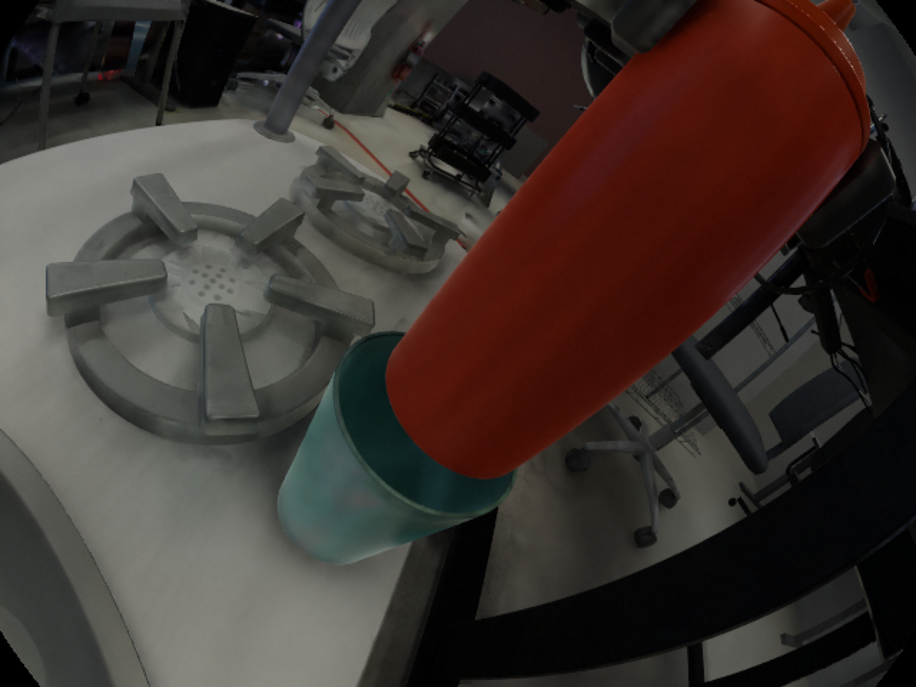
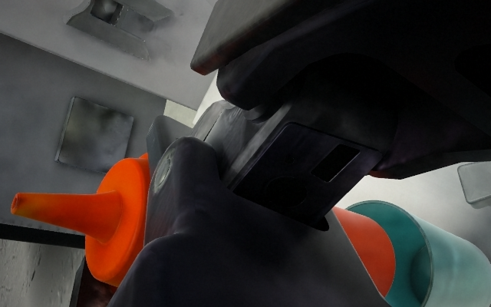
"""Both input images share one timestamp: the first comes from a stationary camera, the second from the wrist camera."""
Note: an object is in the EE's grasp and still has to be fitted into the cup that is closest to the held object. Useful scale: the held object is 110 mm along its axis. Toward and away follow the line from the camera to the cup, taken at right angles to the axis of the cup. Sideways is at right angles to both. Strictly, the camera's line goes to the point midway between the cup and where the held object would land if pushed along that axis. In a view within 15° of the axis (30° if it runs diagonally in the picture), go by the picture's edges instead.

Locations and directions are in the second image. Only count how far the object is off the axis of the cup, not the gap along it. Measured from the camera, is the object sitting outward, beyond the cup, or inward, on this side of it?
Outward
